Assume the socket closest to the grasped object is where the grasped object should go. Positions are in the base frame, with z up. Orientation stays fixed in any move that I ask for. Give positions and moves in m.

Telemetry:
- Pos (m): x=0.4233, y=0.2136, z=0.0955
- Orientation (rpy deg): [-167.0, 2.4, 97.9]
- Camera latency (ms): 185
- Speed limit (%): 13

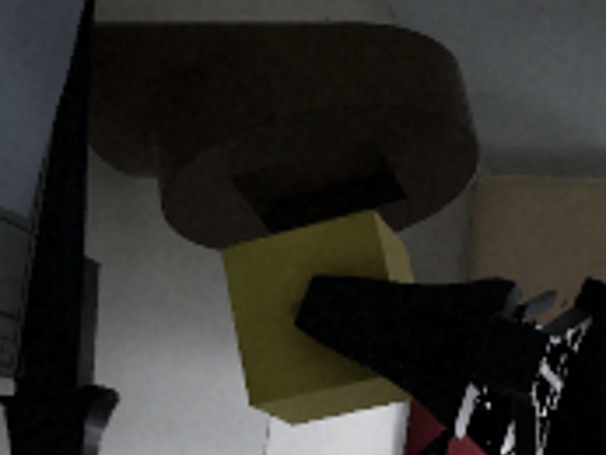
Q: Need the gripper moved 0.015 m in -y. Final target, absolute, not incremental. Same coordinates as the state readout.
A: x=0.4233, y=0.1986, z=0.0955
